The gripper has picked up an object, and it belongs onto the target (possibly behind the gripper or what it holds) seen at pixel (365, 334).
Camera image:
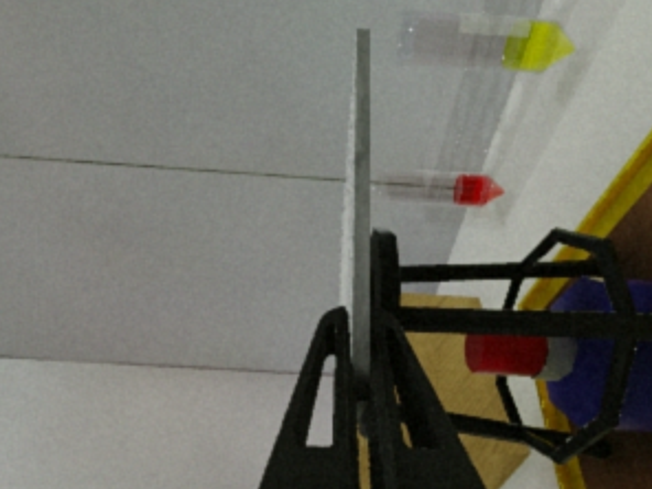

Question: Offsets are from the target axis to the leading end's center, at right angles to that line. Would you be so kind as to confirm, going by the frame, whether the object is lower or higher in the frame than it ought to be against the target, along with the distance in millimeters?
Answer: Higher, 22.7 mm
